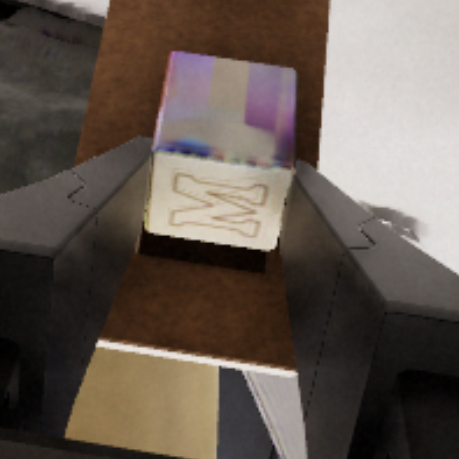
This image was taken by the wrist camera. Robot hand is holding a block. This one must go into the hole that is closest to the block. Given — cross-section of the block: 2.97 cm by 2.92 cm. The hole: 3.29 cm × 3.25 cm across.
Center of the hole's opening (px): (212, 195)
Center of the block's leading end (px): (214, 188)
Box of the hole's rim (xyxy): [133, 121, 284, 275]
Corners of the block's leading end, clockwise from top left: (161, 131), (278, 148), (274, 253), (143, 233)
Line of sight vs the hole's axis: 13°
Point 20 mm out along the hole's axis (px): (217, 175)
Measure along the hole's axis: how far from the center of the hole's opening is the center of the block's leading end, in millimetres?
Hard to tell when looking along the axis: probably 0 to 17 mm. A look from the side would help.
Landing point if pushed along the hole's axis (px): (212, 195)
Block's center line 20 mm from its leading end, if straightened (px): (220, 167)
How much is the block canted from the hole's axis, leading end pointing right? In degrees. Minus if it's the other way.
-3
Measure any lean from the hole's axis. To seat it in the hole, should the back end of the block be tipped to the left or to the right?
left
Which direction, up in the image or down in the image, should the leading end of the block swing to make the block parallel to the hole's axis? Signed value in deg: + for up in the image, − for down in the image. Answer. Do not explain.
22
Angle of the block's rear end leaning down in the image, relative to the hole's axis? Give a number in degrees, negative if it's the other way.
-22
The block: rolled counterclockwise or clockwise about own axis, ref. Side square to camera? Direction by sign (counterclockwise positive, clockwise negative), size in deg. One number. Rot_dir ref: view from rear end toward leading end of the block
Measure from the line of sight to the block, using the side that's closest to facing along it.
4
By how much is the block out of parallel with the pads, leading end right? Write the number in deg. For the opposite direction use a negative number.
0
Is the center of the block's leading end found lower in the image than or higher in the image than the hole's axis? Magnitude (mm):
0.1 mm lower
